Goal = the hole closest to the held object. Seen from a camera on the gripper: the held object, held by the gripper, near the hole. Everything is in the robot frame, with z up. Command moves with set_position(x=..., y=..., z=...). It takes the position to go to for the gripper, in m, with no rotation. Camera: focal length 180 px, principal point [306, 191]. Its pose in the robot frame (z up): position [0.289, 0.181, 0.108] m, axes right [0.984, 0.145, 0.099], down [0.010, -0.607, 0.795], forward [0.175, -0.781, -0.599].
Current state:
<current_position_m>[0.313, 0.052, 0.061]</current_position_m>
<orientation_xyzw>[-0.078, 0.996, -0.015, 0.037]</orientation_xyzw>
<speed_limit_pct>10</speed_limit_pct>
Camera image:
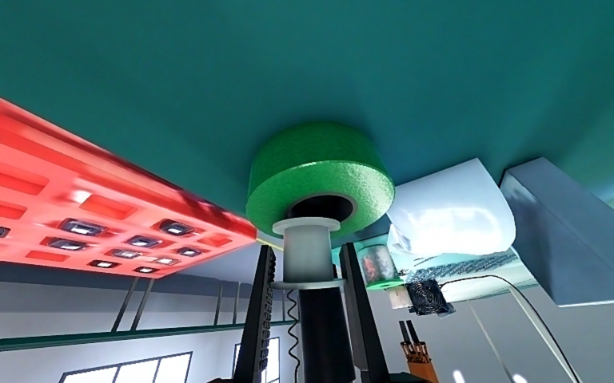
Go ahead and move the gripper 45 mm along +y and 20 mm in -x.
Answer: set_position(x=0.293, y=0.097, z=0.061)
